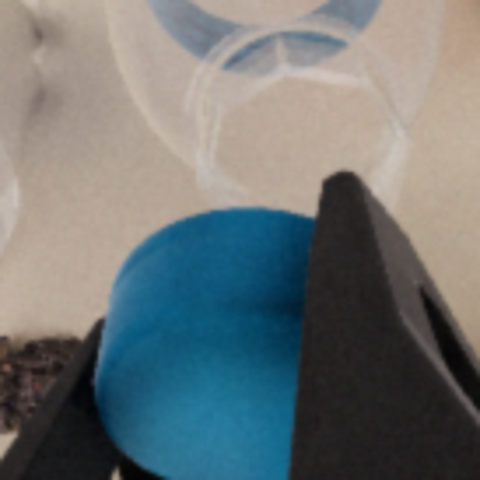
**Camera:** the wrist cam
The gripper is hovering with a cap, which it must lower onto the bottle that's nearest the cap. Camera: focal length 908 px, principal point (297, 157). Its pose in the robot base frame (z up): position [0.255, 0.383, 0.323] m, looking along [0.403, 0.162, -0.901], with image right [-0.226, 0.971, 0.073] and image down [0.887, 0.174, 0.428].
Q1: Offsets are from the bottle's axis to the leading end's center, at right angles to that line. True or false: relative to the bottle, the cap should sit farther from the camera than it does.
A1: False
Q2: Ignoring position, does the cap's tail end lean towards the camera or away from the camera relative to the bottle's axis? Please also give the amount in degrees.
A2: Away, 11 degrees
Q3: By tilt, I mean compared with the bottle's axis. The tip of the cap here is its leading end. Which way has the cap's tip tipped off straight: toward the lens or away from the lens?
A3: Toward the lens, by 11°.
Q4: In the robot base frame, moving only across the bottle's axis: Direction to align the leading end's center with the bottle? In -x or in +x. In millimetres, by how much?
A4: -x, 14 mm
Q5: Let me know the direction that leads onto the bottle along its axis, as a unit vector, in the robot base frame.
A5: [0.00, 0.00, -1.00]
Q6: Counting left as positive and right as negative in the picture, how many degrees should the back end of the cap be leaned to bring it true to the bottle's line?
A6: -4°
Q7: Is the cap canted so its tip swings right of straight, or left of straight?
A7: Right
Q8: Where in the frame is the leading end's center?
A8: (251, 311)
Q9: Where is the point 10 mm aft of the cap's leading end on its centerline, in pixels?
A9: (248, 380)
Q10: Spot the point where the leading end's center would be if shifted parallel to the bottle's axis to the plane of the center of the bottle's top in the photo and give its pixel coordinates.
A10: (249, 254)
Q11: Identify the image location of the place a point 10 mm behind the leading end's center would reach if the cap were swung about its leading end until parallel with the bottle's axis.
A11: (254, 366)
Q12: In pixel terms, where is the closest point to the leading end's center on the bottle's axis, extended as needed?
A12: (313, 215)
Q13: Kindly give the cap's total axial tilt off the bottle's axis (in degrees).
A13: 12 degrees
